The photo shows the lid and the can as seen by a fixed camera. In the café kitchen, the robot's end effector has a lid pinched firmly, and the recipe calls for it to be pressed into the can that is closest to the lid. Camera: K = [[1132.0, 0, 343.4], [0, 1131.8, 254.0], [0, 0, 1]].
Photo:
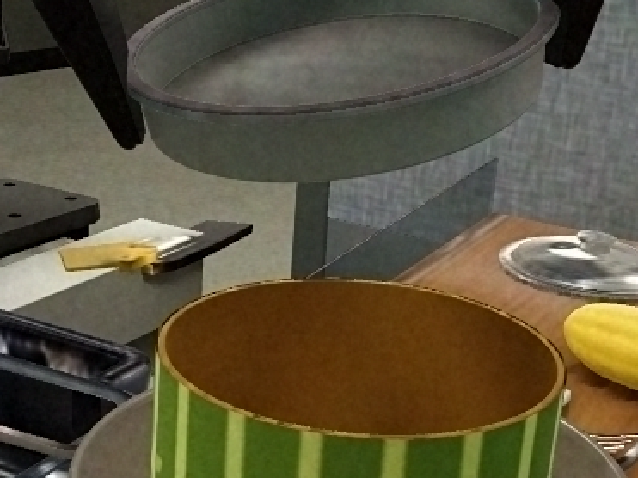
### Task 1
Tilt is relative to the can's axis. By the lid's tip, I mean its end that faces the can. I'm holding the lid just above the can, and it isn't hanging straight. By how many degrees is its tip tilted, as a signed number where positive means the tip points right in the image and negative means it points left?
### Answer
11°

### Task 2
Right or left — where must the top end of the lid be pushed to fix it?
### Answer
It must be pushed to the right.

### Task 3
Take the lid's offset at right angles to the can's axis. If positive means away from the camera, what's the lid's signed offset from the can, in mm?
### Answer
+5.1 mm

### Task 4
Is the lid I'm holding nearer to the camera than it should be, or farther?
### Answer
It's farther than it should be.

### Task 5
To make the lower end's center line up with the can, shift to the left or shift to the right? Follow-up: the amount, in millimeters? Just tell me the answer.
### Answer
5.7 mm right

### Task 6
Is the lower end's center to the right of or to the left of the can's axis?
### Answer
Left

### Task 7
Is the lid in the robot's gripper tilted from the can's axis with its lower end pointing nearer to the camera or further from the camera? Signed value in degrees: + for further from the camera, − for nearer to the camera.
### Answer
13
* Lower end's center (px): (344, 93)
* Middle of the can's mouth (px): (361, 345)
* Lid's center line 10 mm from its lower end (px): (335, 29)
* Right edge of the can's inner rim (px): (556, 360)
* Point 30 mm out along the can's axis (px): (377, 156)
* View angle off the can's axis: 68°
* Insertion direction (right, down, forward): [-0.07, 0.95, 0.31]
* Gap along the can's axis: 38.0 mm
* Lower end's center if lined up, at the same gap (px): (382, 102)
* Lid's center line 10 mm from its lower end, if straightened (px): (349, 26)
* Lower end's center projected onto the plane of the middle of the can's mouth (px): (326, 330)
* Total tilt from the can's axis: 17°
